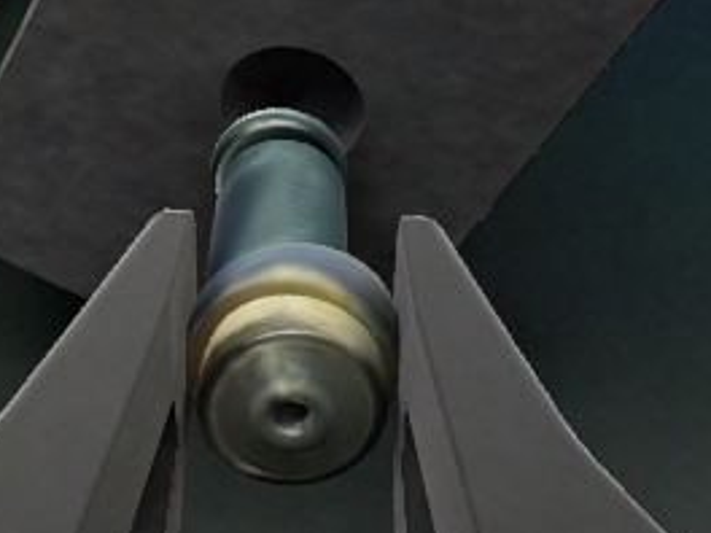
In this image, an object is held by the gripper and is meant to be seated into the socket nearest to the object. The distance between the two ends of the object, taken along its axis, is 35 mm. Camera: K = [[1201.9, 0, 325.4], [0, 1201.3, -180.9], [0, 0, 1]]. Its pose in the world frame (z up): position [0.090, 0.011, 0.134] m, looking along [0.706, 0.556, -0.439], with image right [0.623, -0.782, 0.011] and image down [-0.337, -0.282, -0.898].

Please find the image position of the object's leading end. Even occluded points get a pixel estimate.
(279, 167)
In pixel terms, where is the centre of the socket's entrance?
(292, 108)
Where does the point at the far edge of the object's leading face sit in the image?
(265, 225)
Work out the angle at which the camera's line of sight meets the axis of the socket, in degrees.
41°
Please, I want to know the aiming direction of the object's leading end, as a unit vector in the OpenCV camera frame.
[-0.01, -0.28, 0.96]
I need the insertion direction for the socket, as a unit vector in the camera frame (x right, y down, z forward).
[0.15, -0.43, 0.89]
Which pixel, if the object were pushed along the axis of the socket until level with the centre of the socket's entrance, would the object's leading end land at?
(289, 125)
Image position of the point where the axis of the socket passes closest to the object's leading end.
(282, 149)
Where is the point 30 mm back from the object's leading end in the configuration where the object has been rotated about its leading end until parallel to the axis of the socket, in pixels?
(213, 417)
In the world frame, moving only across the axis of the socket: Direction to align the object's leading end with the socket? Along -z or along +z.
+z
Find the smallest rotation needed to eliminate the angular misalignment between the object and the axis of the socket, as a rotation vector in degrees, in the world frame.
[5, -9, -9]
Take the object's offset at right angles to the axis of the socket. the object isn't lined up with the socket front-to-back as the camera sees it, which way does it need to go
forward, toward the camera
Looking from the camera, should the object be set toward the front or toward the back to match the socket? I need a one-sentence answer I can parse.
It should be set toward the front.
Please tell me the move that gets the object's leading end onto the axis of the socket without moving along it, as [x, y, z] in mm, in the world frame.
[0.2, -0.3, 2.5]
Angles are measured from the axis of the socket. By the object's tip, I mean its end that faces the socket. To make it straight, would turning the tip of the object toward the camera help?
Yes
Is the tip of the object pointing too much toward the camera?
No
